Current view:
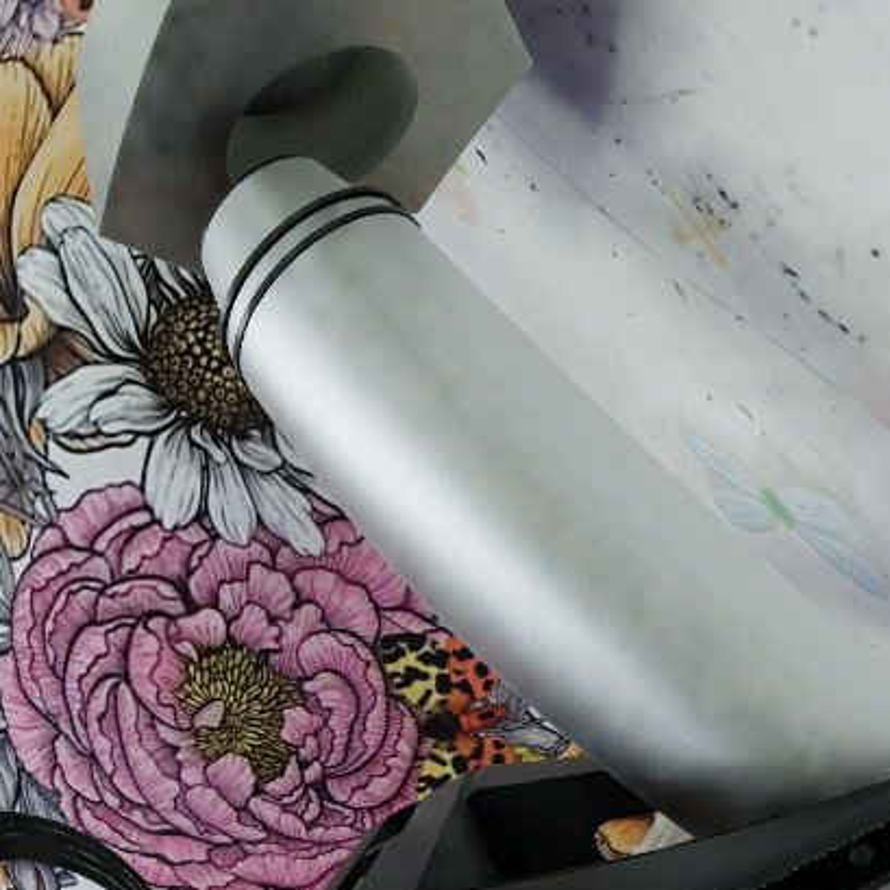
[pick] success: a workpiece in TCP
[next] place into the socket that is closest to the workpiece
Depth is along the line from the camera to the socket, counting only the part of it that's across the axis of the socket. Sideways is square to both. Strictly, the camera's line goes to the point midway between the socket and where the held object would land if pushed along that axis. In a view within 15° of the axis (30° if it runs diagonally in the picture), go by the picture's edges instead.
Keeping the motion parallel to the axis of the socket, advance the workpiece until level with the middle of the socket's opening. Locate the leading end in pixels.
[246, 172]

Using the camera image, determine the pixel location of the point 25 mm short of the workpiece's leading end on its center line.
[346, 322]

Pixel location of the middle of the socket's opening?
[324, 131]

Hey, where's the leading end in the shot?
[263, 218]

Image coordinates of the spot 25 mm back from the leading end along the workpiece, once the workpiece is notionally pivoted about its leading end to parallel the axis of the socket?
[318, 344]

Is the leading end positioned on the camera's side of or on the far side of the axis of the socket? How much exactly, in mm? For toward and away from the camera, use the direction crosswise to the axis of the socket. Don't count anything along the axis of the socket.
0.4 mm to the camera's side

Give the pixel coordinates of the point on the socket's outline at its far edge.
[343, 189]

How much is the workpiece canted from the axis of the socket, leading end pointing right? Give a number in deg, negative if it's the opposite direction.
-12

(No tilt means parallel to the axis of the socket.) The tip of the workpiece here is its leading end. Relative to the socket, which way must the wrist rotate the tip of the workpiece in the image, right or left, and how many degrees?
Right, 12 degrees

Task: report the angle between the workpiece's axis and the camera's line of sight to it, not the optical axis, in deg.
52

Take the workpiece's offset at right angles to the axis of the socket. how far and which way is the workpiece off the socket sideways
14.7 mm left

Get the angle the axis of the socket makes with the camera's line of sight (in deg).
48
